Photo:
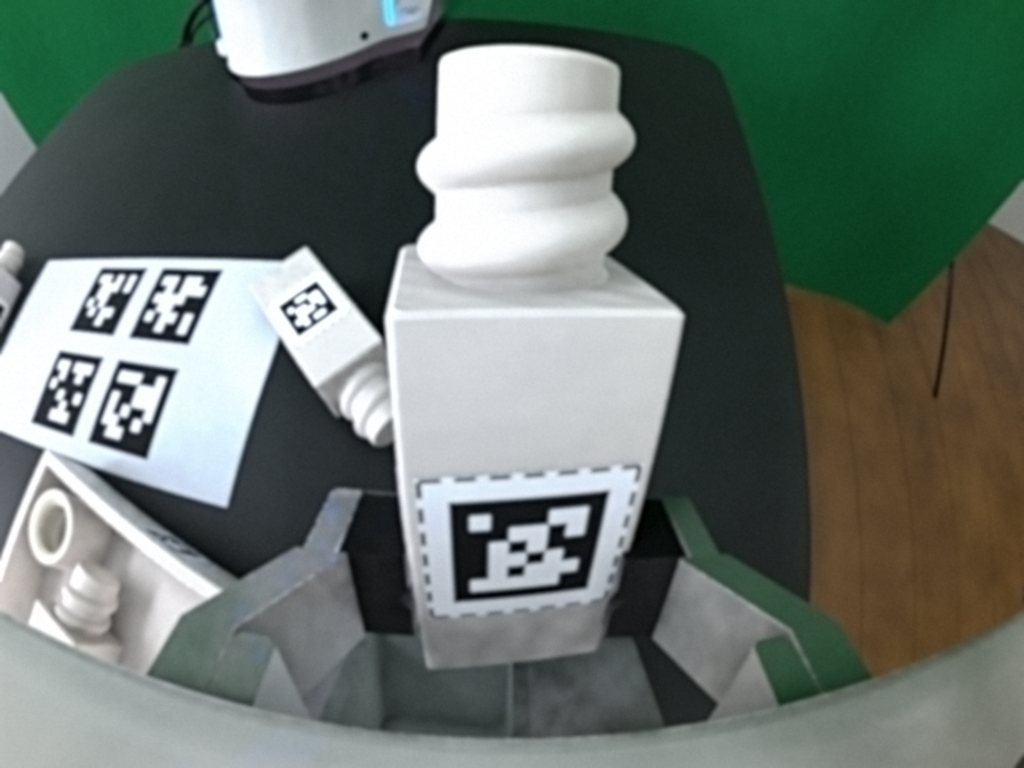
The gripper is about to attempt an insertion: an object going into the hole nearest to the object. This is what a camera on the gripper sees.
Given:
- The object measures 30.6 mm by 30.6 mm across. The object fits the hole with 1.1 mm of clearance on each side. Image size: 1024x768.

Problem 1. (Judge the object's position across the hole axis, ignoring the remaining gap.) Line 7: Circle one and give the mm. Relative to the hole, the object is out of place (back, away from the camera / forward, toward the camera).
Back, away from the camera, 2 mm
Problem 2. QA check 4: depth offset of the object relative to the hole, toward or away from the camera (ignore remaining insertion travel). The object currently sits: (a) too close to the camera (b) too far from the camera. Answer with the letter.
b
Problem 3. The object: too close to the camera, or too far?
Too far
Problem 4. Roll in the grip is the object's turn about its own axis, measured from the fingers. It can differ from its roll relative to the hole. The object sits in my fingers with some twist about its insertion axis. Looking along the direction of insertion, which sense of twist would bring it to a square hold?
Clockwise
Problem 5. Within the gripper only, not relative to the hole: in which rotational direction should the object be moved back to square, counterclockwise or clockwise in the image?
Clockwise
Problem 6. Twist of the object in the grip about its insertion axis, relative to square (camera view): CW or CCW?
CCW
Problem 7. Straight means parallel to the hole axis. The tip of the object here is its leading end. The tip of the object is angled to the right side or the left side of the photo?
It is angled to the right side.
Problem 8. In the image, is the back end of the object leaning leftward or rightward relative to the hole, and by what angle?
Leftward, 1.8°
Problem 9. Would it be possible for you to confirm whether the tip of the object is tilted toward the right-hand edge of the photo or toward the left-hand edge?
It is tilted toward the right-hand edge.
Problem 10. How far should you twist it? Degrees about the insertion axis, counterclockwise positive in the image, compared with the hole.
-10.0
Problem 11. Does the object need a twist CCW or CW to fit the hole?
It needs a 10.0° twist CW.
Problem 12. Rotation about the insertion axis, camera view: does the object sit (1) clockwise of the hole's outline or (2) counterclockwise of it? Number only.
2
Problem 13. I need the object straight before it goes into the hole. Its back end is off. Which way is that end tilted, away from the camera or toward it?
Toward the camera.
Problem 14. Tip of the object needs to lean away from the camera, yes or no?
No
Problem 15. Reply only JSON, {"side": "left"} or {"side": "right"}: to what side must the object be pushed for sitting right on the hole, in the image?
{"side": "left"}
